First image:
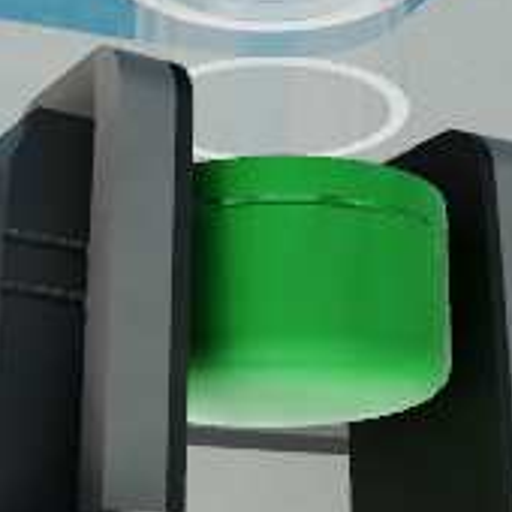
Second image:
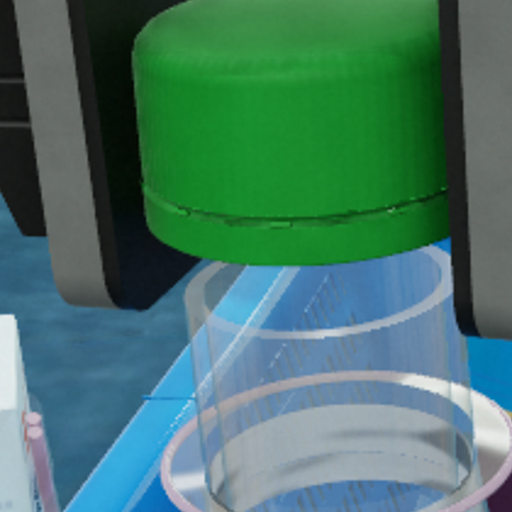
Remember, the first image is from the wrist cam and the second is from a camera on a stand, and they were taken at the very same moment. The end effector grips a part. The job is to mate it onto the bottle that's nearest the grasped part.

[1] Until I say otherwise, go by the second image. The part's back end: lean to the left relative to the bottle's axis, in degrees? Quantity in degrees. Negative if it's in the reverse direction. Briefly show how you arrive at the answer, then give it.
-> Leading end at [321, 201]
10 mm back along its center line: [312, 91]
If it were straight, that would be at [310, 91]
The difference has a component of 1.9 px to the right
At about 11.71 px/mm, that's 1.9 / 11.71 = 0.2 mm
Its back end leans asin(0.2 / 10) = 1° that way, so its leading end points to the left
Final answer: -1
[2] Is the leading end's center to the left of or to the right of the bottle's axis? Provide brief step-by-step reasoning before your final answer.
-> Leading end at [321, 201], bottle at [320, 282]
Gap along the axis ≈ 8.5 mm
Pushed straight on, it lands at [330, 292]
Its miss has a component of 8.9 px to the right
Scale that way ≈ 11.24 px/mm
Offset = 8.9 / 11.24 = 0.8 mm
Final answer: Right
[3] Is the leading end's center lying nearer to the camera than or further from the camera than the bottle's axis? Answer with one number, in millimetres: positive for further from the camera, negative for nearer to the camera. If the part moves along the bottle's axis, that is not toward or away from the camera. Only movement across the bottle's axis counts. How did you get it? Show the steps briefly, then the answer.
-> The second image: leading end at [321, 201], bottle at [320, 282]
The first image: leading end at [274, 214], bottle at [270, 115]
Let g be the gap along the axis, d the offset away from the second image's camera, and s the offset to the right in the second image
s ≈ 0.8 mm
In the second image it looks 6.9 mm out along the axis: 0.93 g + 0.37 d = 6.9
In the first image it looks 8.9 mm out along the axis: 0.92 g - 0.38 d + 0.07 s = 8.9
Solving: g = 8.5 mm, d = -2.7 mm
Final answer: -2.7
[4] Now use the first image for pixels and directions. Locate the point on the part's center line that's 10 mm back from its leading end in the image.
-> [276, 321]
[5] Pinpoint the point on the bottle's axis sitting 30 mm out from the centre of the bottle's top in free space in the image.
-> [270, 445]
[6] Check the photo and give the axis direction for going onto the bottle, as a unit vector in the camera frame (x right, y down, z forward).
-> [0.02, -0.86, 0.51]
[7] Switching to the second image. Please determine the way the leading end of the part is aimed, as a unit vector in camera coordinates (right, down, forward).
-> [0.09, 0.95, 0.29]
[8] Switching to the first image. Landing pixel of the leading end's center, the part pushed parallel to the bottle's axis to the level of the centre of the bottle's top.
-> [274, 126]
